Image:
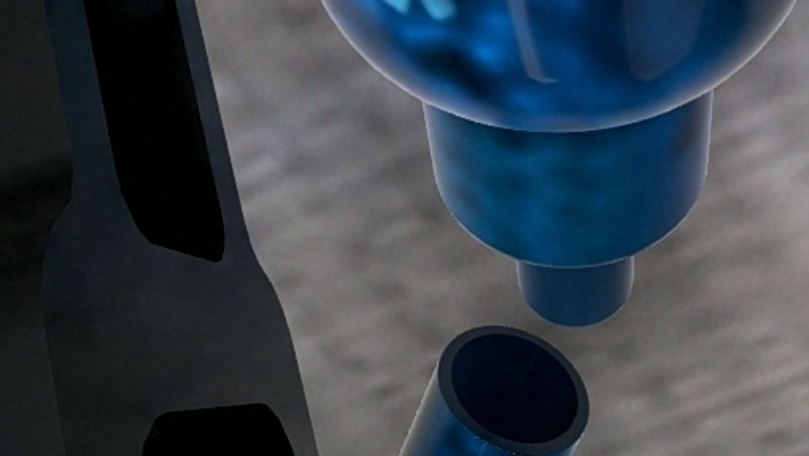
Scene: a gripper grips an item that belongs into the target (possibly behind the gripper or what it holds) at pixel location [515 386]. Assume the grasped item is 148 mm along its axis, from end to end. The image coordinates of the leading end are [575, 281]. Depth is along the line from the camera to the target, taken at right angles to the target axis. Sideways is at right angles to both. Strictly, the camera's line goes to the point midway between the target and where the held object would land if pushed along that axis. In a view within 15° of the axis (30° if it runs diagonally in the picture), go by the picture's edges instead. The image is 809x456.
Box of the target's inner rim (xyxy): [450, 333, 578, 443]
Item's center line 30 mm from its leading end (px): [566, 91]
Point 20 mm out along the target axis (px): [574, 260]
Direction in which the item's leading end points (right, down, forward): [0.08, 0.74, 0.67]
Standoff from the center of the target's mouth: 1.55 cm
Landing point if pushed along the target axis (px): [530, 376]
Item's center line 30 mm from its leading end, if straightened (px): [680, 62]
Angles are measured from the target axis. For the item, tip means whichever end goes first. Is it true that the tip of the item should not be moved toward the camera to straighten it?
No
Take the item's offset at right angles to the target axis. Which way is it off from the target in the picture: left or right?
Right
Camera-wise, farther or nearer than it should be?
Farther
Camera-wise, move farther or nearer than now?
Nearer
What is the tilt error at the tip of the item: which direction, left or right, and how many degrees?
Right, 16°
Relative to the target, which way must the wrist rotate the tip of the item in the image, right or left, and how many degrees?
Left, 16 degrees
